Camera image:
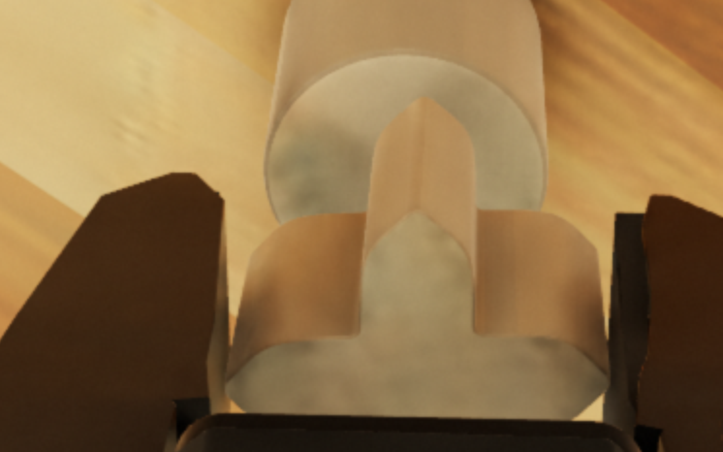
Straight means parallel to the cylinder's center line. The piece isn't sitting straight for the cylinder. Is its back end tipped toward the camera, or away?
Toward
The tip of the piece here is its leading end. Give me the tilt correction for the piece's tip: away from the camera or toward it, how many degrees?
Toward the camera, 5°
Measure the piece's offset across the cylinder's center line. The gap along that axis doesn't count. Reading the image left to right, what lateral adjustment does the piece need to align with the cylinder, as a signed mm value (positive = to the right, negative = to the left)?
-2.0 mm
